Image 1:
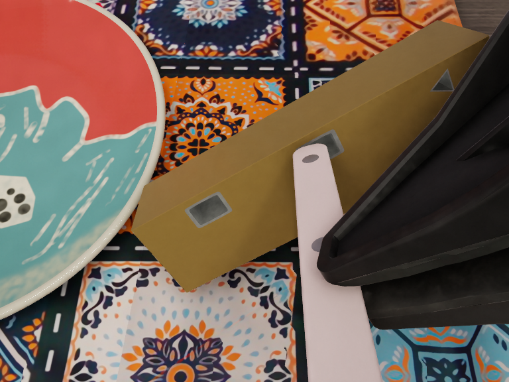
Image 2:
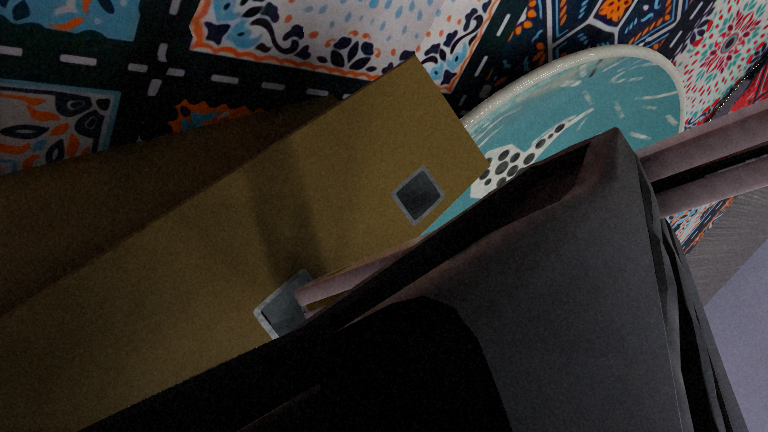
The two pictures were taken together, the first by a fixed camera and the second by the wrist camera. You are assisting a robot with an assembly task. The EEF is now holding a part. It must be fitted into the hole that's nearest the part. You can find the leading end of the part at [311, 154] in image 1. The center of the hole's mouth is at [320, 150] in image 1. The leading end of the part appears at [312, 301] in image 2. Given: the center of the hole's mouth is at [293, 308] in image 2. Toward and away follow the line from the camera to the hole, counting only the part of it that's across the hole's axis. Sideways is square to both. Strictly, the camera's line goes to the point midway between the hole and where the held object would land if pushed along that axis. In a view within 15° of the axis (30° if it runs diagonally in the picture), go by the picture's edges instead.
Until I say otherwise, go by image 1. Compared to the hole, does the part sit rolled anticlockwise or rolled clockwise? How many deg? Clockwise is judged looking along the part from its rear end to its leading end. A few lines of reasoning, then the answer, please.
Across its leading end, its midline runs from [298, 157] to [323, 151]
Matched to the hole, that would run from [299, 159] to [322, 148]
So it's rolled about 12° clockwise
So: 12° clockwise
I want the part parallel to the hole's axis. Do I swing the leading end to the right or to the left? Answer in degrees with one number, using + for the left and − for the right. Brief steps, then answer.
Leading end at [311, 154]
50 mm back along its center line: [324, 240]
If it were straight, that would be at [352, 237]
The difference has a component of 26.0 px to the left
At about 4.09 px/mm, that's 26.0 / 4.09 = 6.4 mm
Its rear end leans asin(6.4 / 50) = 7° that way, so its leading end points to the right
So: 7
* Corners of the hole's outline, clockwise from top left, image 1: [299, 149], [331, 132], [340, 151], [309, 168]
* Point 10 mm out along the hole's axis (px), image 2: [318, 299]
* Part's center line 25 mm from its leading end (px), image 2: [398, 271]
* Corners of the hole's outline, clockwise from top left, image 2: [259, 310], [301, 273], [325, 306], [285, 344]
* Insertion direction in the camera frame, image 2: [-0.58, 0.29, 0.76]
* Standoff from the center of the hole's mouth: 1.8 mm
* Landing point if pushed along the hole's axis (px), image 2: [308, 303]
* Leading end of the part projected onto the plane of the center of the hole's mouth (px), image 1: [309, 152]
